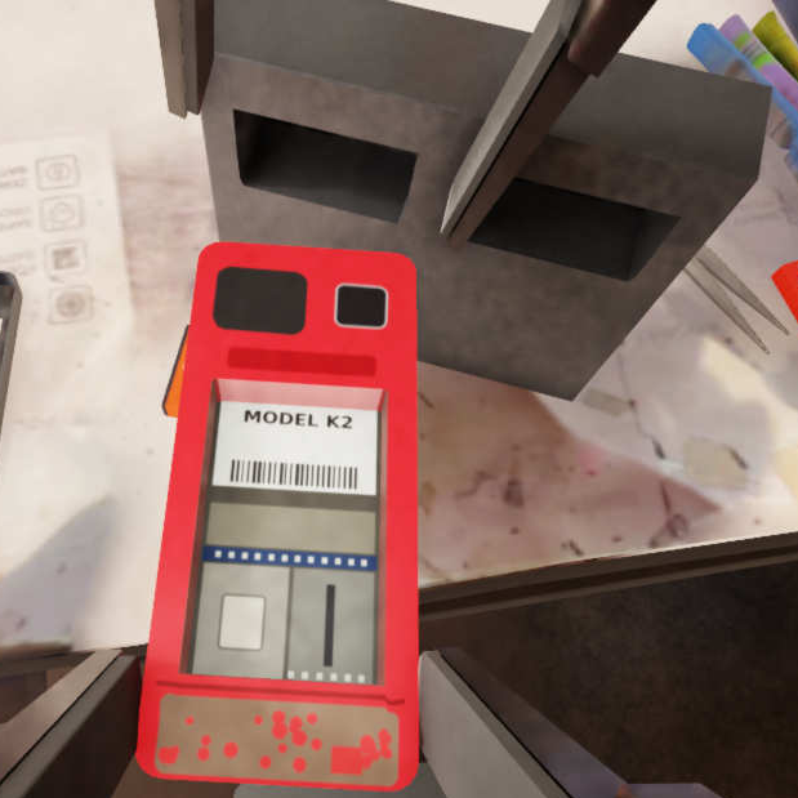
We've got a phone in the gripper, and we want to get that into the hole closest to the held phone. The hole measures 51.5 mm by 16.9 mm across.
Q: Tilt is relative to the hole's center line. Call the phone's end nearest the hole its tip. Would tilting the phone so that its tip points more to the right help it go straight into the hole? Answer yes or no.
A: yes

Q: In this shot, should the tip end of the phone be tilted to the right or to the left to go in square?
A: It should be tilted to the right.

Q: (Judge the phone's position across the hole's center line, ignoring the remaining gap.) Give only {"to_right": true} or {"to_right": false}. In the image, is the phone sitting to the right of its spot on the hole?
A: {"to_right": true}

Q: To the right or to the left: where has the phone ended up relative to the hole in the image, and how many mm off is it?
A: To the right, 5 mm

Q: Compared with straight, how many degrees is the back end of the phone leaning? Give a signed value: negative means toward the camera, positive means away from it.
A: -7°

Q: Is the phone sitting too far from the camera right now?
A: No

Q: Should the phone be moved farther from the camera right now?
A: Yes
